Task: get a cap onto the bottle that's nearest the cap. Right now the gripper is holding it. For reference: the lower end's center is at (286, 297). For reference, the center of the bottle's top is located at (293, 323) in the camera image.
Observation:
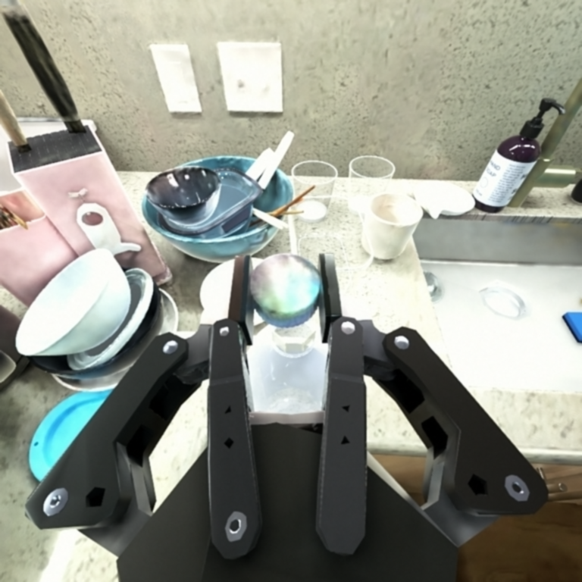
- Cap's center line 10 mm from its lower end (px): (285, 287)
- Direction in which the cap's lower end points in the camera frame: [-0.01, 0.50, 0.87]
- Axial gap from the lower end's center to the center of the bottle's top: 34 mm
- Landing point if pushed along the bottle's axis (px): (286, 332)
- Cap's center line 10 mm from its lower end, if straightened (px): (285, 284)
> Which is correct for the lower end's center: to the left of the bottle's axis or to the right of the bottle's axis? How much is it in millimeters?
Left, 4 mm
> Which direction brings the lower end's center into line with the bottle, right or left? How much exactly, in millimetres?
Right, 4 mm
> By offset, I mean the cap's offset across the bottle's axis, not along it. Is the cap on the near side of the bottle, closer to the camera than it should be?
Yes
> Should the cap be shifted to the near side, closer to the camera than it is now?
No
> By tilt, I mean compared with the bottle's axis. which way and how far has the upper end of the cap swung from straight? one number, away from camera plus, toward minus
-9°
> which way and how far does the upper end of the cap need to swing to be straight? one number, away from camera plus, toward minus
+9°
